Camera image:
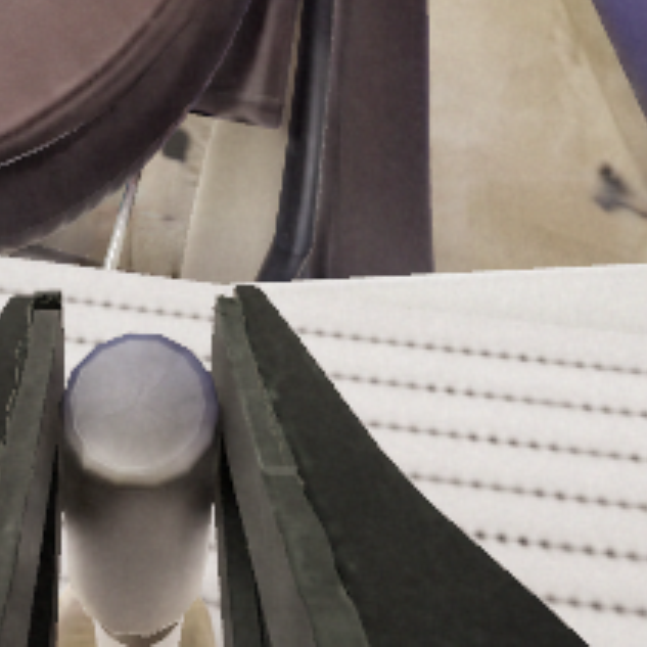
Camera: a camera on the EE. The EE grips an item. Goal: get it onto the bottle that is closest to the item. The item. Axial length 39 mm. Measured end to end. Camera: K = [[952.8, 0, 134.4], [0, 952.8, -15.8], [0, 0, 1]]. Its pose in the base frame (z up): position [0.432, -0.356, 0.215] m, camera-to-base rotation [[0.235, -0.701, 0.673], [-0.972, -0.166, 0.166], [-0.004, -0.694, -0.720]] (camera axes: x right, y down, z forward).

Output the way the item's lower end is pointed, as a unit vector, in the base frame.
[-0.08, -0.01, -1.00]
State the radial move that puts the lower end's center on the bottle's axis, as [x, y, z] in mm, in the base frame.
[-0.1, -0.2, 0.0]
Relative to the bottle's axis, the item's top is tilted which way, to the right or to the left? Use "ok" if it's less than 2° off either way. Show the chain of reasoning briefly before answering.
Lower end at (136, 558)
30 mm back along its center line: (139, 443)
If it were straight, that would be at (135, 470)
The difference has a component of 3.7 px to the right
At about 11.06 px/mm, that's 3.7 / 11.06 = 0.3 mm
Its top leans asin(0.3 / 30) = 1° that way, so its lower end points to the left
Final answer: ok
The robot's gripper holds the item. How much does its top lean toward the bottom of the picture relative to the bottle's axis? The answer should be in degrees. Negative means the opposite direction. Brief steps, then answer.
Lower end at (136, 558)
30 mm back along its center line: (139, 443)
If it were straight, that would be at (135, 470)
The difference has a component of 27.2 px toward the top of the picture
At about 11.77 px/mm, that's 27.2 / 11.77 = 2.3 mm
Its top leans asin(2.3 / 30) = 4° that way, so its lower end points toward the bottom of the picture
Final answer: -4
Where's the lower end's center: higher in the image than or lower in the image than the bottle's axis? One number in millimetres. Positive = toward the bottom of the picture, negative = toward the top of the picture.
-0.2
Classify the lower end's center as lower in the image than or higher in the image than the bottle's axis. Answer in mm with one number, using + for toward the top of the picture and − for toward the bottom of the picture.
0.2
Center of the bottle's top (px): (138, 589)
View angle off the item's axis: 17°
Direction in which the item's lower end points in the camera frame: [-0.01, 0.75, 0.66]
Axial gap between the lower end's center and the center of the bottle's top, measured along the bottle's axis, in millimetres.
Can't tell exactly from nearly end-on: roughly 7 to 22 mm. A side view would help.
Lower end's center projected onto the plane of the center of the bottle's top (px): (137, 587)
